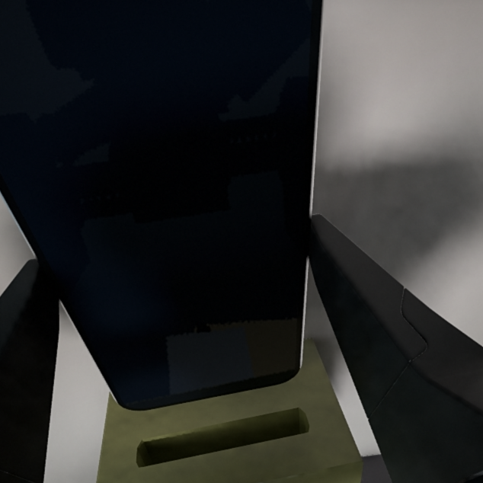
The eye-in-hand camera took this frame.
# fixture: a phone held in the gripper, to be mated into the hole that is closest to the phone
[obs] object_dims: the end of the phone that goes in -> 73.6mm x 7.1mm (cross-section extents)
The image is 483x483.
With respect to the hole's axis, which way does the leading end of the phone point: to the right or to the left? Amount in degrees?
0°

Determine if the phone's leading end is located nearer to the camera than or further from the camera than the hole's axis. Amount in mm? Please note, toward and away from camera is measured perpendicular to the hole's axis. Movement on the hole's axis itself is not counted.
Nearer, 0.4 mm

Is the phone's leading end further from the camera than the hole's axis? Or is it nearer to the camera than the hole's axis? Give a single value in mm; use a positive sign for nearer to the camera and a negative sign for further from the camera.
0.4

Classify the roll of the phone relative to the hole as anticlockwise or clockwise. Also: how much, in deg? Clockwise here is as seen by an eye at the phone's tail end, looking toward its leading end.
0°

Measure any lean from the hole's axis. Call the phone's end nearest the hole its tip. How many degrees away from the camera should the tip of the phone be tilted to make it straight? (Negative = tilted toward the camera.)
-7°

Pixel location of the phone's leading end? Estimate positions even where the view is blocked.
(212, 391)

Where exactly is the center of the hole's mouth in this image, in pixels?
(223, 436)

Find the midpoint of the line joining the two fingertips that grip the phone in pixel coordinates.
(175, 247)

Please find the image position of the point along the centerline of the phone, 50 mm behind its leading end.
(195, 314)

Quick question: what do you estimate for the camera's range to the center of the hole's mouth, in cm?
20.1 cm

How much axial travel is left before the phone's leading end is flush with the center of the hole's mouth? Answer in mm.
33.8 mm

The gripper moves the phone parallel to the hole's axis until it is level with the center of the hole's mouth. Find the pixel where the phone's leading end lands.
(223, 436)
